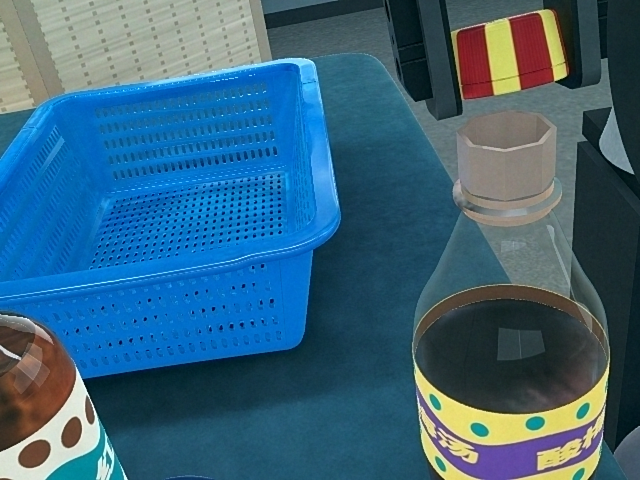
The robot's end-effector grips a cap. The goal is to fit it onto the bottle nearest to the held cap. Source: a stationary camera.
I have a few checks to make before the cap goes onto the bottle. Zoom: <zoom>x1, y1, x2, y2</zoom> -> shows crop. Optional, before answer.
<zoom>400, 0, 640, 240</zoom>
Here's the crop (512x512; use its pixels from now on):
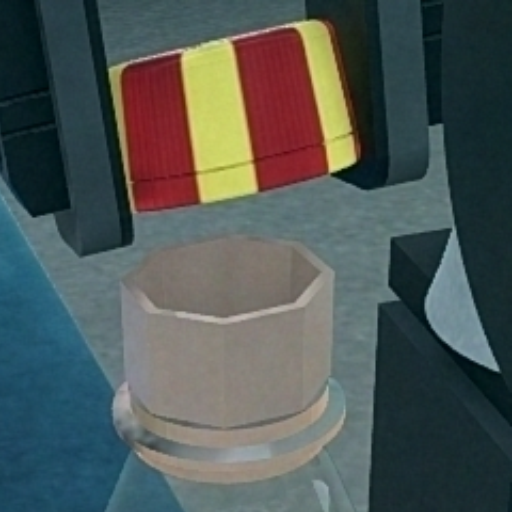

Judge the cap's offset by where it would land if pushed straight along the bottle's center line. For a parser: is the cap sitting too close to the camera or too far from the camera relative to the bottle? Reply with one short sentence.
It is too far from the camera.

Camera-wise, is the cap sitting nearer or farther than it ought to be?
farther

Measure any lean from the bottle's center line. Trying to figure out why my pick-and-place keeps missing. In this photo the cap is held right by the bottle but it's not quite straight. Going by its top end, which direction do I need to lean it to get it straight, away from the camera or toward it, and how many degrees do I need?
Toward the camera, 16°

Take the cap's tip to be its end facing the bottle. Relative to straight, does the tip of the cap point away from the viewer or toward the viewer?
toward

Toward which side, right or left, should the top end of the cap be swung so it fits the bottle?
right

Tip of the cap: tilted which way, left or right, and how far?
8° to the right
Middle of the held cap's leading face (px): (233, 184)
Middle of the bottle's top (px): (225, 276)
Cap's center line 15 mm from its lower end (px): (214, 67)
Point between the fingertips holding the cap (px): (227, 157)
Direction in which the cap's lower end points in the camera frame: [0.23, 0.94, 0.25]
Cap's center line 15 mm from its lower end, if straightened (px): (232, 70)
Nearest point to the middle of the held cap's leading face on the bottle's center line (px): (224, 218)
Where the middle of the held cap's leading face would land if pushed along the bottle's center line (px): (233, 240)
